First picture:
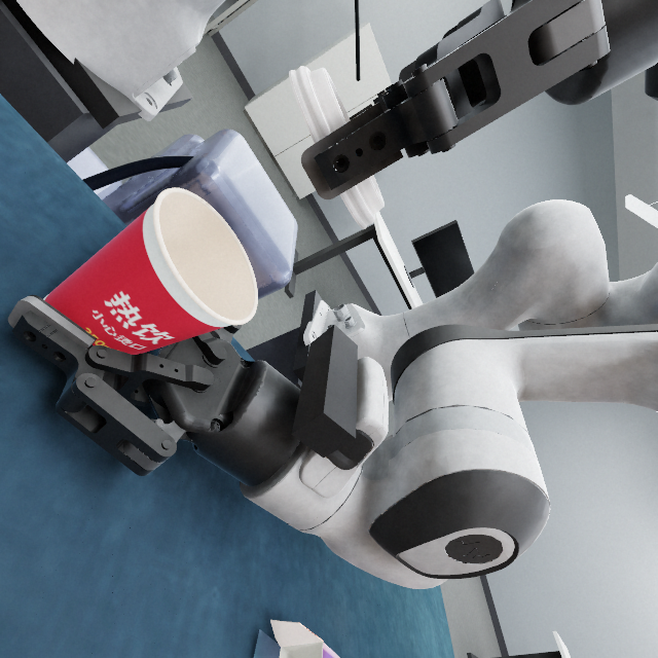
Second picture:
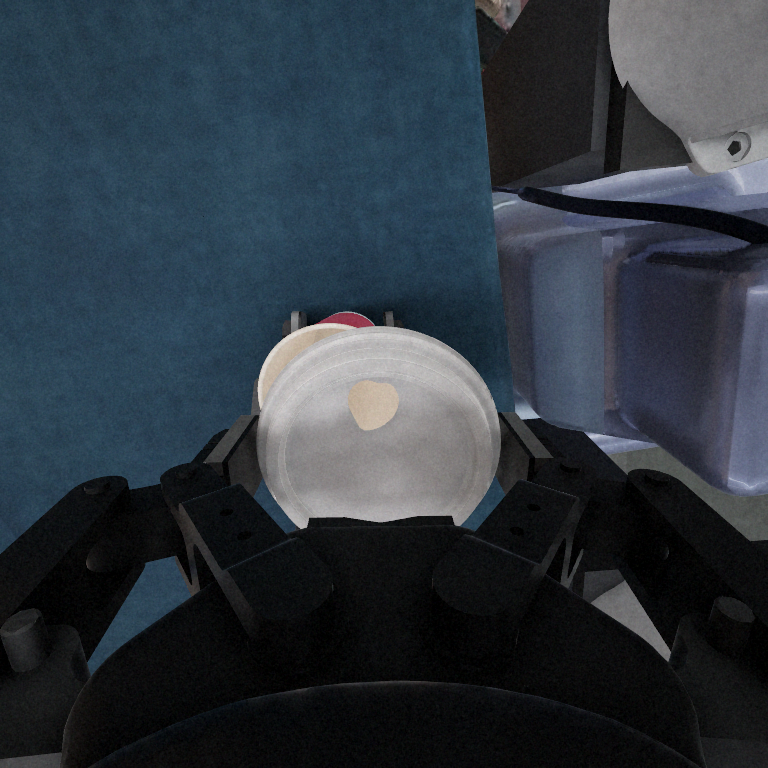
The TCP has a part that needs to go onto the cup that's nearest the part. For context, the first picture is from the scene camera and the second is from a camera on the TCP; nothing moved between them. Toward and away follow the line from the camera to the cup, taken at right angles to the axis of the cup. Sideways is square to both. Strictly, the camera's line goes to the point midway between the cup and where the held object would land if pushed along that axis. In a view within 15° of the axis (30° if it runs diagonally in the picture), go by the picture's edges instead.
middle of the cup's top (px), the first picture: [215, 256]
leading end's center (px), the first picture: [331, 155]
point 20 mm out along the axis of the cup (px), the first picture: [245, 240]
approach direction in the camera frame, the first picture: [-0.88, 0.37, 0.30]
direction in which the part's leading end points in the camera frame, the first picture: [-0.88, 0.37, 0.29]
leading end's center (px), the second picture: [379, 444]
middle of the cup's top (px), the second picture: [332, 397]
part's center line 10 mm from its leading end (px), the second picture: [379, 459]
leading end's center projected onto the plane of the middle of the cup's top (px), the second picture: [380, 374]
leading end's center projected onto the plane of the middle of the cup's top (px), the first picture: [216, 222]
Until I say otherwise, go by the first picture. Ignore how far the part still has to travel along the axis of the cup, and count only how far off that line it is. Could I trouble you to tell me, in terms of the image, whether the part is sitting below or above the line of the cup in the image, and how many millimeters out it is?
Above, 15 mm
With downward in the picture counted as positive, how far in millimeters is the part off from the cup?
-15 mm
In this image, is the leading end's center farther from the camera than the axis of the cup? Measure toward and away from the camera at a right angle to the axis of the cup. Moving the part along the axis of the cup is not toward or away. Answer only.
yes
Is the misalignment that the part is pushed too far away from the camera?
Yes
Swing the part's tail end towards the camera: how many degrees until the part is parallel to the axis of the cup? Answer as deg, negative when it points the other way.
1
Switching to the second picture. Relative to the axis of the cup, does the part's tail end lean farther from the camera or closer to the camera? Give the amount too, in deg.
0°
